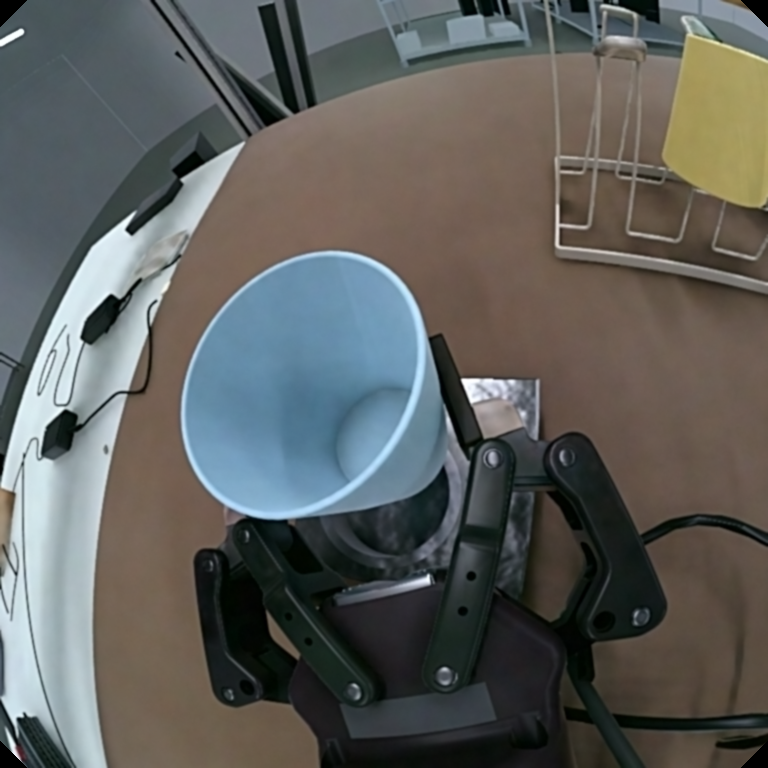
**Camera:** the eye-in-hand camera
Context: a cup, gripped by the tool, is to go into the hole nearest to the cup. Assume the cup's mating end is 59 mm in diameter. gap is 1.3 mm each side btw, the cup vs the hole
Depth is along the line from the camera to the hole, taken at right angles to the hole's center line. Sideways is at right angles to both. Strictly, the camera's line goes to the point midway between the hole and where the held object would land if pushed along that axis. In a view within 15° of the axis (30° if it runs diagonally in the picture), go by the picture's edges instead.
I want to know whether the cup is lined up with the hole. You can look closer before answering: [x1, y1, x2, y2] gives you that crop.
[250, 240, 590, 580]
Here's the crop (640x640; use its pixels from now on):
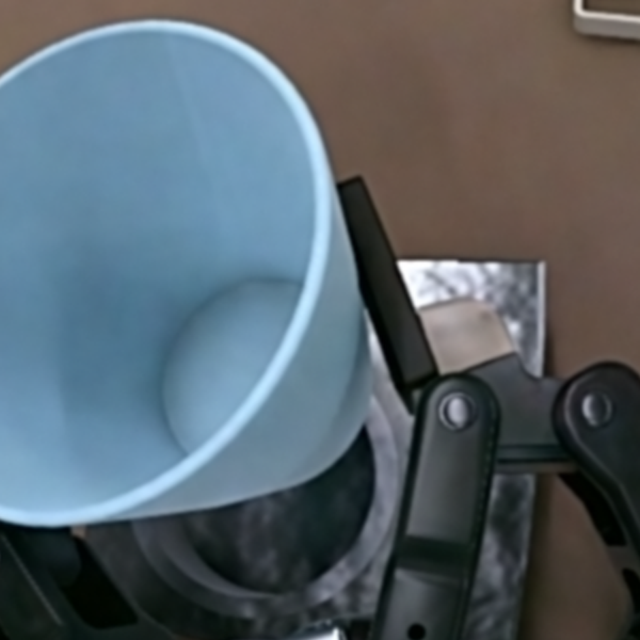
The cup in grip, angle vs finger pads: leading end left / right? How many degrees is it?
2° right
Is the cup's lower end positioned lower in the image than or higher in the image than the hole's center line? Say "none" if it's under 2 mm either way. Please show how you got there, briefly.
Leading end at [262, 381], hole at [253, 476]
Gap along the axis ≈ 11.1 mm
Pushed straight in, it lands at [277, 392]
Its miss has a component of 84.8 px up in the image
Scale that way ≈ 3.96 px/mm
Offset = 84.8 / 3.96 = 21.4 mm
So: higher
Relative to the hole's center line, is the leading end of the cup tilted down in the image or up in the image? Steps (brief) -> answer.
Leading end at [262, 381]
50 mm back along its center line: [170, 320]
If it were straight, that would be at [171, 305]
The difference has a component of 13.5 px down in the image
At about 5.68 px/mm, that's 13.5 / 5.68 = 2.4 mm
Its rear end leans asin(2.4 / 50) = 3° that way, so its leading end points up in the image
So: up
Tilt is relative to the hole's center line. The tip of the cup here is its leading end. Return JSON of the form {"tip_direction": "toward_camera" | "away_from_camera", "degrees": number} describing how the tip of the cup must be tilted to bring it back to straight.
{"tip_direction": "toward_camera", "degrees": 2}
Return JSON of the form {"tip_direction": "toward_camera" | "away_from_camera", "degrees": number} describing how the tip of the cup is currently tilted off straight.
{"tip_direction": "away_from_camera", "degrees": 2}
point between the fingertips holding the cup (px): [164, 252]
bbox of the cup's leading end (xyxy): [162, 277, 374, 491]
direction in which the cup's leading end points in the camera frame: [0.34, 0.35, 0.87]
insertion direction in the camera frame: [0.34, 0.40, 0.85]
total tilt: 3°
